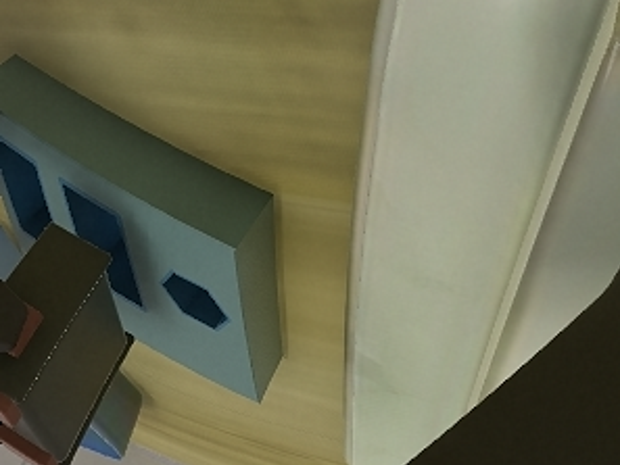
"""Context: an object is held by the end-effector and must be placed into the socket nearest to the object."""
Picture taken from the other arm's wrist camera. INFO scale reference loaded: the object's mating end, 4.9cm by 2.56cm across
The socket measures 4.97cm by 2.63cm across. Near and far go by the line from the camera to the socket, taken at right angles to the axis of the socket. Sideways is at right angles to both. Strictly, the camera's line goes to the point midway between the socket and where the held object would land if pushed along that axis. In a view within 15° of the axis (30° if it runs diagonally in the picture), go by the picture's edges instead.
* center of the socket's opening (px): (102, 249)
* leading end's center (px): (96, 281)
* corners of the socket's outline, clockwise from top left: (61, 182), (118, 218), (143, 308), (90, 276)
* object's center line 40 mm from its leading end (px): (38, 372)
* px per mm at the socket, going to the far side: 1.1
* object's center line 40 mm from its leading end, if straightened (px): (32, 368)
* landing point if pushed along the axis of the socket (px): (114, 258)
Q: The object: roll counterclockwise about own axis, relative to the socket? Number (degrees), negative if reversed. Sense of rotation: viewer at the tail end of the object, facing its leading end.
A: -1
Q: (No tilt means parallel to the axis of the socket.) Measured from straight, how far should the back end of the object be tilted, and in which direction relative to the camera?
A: 3°, away from the camera
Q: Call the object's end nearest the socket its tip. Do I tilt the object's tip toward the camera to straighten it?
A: Yes.
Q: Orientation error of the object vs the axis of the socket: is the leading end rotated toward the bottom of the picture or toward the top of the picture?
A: up
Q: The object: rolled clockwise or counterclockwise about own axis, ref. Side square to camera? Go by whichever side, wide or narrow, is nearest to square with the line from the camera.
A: counterclockwise
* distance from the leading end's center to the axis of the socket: 5.4 mm
